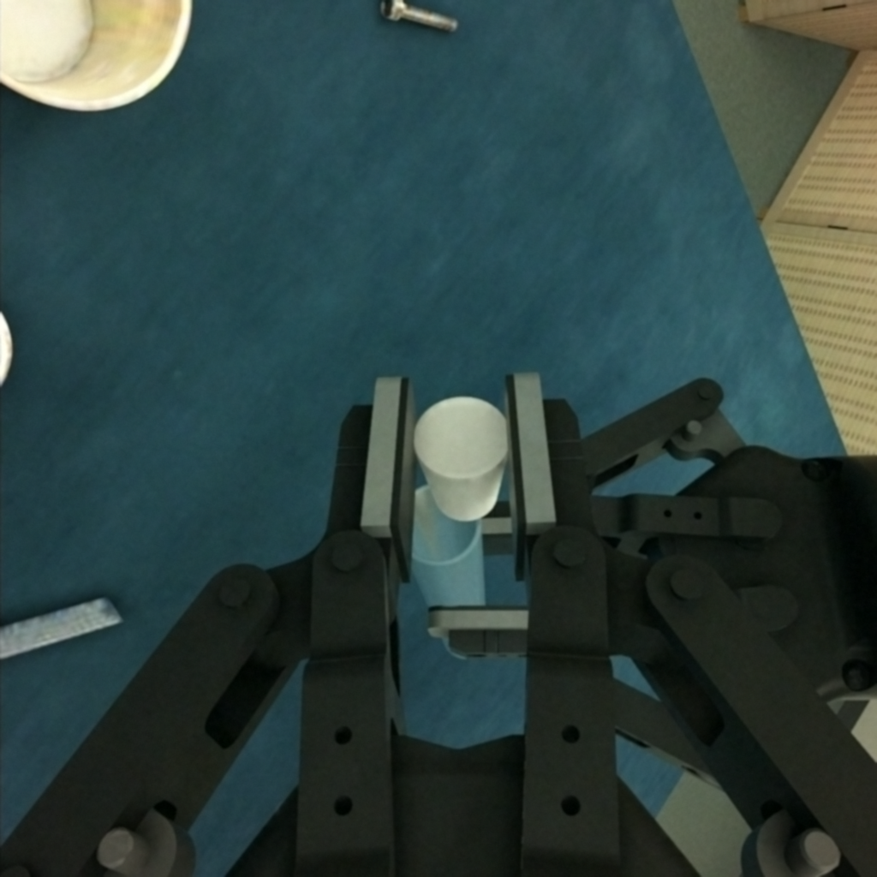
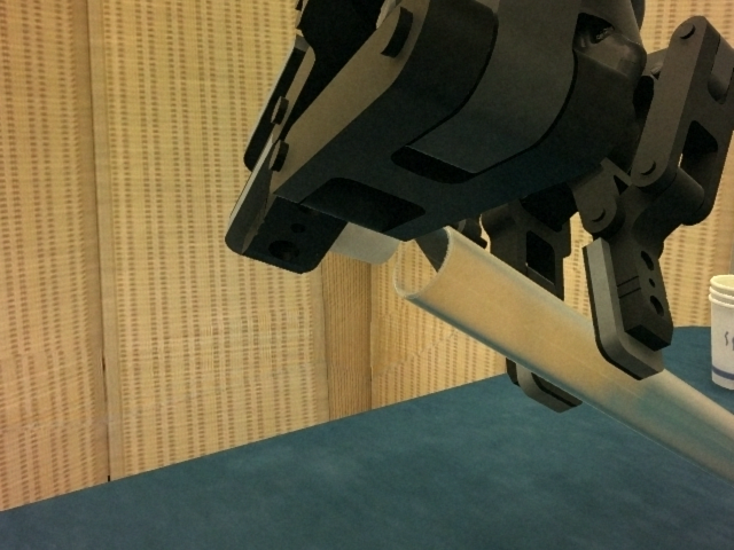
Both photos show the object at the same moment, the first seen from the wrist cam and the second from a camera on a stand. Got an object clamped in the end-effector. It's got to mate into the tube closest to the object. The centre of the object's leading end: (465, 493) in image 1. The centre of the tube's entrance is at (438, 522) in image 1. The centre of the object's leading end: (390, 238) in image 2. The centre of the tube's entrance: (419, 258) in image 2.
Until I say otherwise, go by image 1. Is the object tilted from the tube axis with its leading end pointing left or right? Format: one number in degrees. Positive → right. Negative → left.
-2
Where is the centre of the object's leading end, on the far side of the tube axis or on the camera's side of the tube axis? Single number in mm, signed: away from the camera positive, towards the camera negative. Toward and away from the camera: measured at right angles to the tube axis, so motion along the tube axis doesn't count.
4.4
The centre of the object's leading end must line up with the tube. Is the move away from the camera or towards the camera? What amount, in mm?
4.4 mm towards
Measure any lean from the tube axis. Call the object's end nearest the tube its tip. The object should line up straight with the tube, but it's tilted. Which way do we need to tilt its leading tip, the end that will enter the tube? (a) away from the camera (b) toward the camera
a
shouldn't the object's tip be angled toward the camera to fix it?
no
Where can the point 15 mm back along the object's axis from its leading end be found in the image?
(463, 462)
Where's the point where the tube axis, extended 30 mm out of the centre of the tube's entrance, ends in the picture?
(428, 481)
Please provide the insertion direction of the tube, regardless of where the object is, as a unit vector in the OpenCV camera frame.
[0.07, 0.39, 0.92]
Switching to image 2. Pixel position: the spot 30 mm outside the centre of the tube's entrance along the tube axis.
(323, 198)
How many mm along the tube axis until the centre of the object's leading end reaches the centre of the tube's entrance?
5.2 mm
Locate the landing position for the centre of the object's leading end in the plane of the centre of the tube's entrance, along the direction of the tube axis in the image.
(405, 247)
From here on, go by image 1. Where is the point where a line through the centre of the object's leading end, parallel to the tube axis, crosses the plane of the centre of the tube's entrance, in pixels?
(466, 500)
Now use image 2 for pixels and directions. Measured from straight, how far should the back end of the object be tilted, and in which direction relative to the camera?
6°, toward the camera
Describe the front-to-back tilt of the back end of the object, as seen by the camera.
Leaning away from the camera
